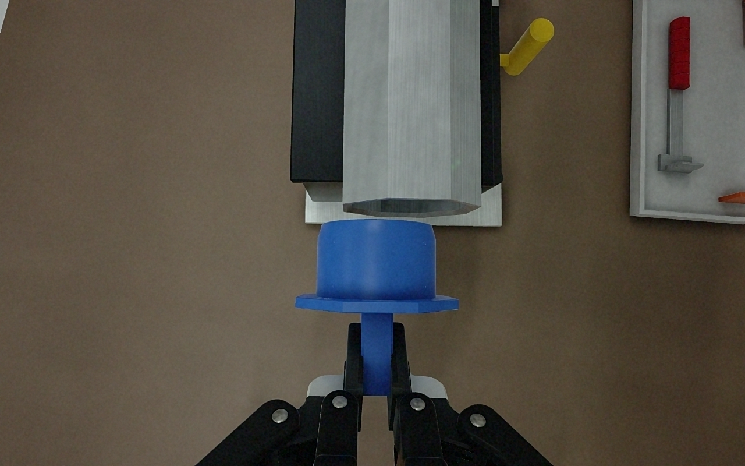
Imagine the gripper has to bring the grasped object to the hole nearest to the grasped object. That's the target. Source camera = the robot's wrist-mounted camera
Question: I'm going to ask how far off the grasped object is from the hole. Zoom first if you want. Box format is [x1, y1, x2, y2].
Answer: [180, 56, 590, 466]
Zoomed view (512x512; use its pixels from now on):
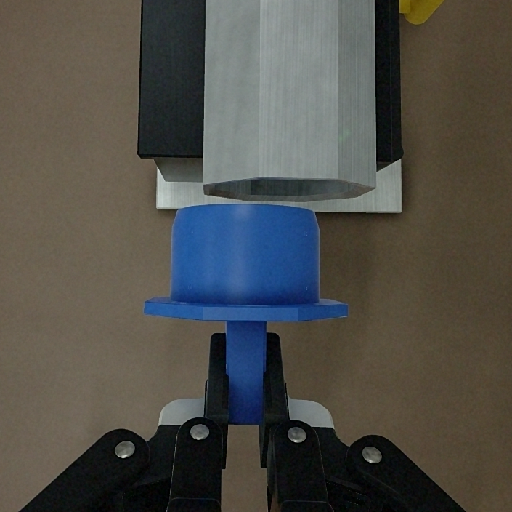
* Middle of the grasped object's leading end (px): [245, 212]
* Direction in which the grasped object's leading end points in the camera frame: [0.01, -1.00, 0.09]
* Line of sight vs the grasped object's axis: 83.8 degrees
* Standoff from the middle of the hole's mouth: 8.4 mm
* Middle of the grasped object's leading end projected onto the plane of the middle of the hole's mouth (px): [246, 187]

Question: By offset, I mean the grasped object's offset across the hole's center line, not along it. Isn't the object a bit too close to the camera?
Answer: Yes

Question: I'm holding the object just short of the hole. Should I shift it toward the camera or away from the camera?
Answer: I should shift it away from the camera.
